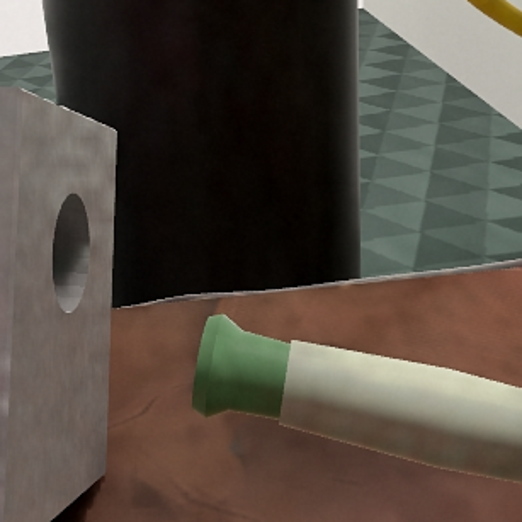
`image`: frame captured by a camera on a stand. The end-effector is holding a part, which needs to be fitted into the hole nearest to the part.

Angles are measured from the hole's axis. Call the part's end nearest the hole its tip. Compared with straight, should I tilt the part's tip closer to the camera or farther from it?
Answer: Farther from the camera.

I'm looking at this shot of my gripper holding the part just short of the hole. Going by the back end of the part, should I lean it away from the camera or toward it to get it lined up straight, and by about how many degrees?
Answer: Toward the camera, 4°

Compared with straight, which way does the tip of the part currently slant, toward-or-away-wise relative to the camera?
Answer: Toward the camera

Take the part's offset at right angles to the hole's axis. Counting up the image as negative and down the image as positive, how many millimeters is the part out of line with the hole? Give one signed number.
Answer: +15.1 mm

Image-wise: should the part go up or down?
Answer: Up

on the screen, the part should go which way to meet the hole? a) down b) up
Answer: b

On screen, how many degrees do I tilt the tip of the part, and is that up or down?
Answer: 8°, down

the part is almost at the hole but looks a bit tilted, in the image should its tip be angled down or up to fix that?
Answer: its tip should be angled down.

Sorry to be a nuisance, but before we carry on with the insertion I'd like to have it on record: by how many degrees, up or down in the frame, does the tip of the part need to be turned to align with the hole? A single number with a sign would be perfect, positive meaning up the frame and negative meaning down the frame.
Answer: -8°

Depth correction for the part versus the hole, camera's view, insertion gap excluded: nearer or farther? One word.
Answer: farther

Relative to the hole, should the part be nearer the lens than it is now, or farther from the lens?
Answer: Farther
